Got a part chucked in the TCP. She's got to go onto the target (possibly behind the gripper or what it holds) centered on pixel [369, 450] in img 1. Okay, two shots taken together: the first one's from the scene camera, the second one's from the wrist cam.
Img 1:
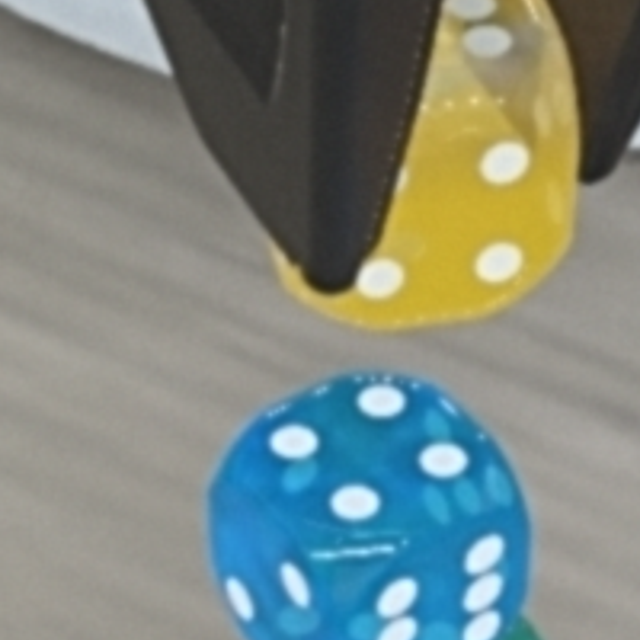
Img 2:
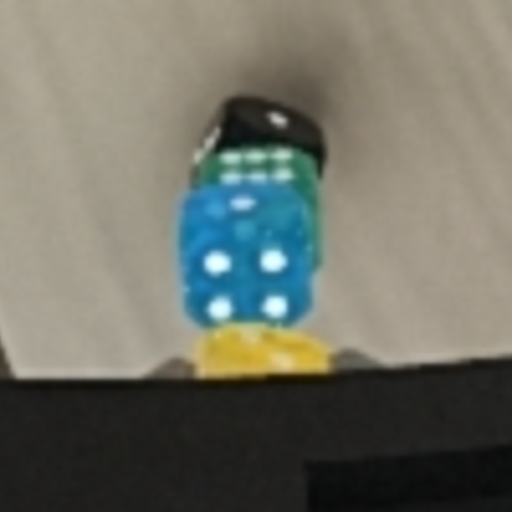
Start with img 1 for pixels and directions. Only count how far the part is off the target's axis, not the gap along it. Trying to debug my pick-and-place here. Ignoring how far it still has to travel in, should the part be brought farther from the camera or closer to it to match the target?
Farther

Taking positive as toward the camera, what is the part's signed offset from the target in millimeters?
+1.9 mm

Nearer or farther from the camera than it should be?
nearer

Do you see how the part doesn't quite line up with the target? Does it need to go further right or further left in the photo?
It needs to go further left.

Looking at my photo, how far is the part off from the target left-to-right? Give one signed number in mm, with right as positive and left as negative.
+1.8 mm
